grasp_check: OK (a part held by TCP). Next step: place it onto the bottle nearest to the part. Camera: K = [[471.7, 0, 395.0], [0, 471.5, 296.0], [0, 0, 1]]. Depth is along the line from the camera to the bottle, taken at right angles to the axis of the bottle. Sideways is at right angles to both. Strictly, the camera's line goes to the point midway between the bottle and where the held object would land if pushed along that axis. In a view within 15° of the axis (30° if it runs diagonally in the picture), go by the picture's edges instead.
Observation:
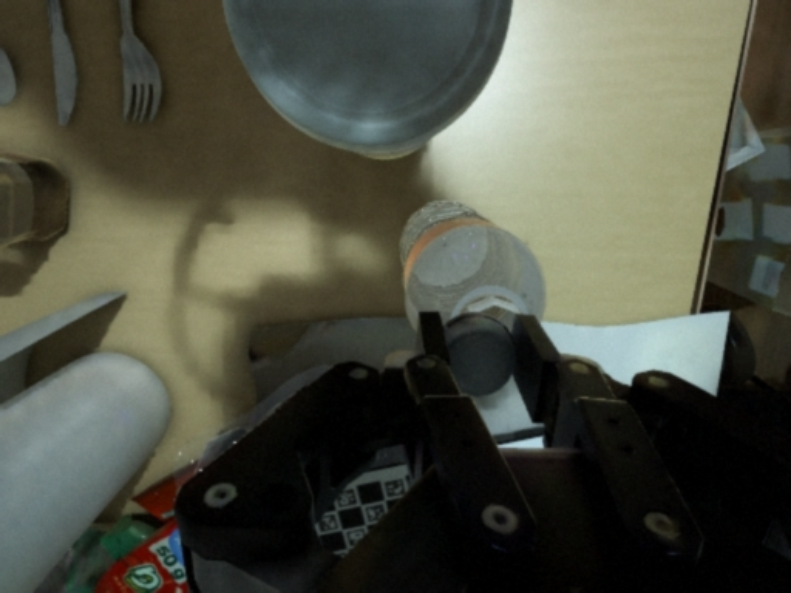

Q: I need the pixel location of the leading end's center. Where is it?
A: (473, 351)

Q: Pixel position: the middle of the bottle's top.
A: (494, 333)

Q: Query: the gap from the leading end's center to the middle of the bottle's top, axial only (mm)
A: 4

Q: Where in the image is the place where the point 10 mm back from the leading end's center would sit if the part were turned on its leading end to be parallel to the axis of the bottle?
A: (477, 362)

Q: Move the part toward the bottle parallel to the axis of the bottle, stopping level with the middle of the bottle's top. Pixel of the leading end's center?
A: (471, 347)

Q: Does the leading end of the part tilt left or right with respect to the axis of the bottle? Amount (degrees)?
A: 1 degree left

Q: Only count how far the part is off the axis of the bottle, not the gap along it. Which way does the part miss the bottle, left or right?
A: left

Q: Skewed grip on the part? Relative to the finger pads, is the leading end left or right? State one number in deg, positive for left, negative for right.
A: 0

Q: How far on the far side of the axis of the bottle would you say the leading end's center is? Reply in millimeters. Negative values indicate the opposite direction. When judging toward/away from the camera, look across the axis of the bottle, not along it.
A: 1
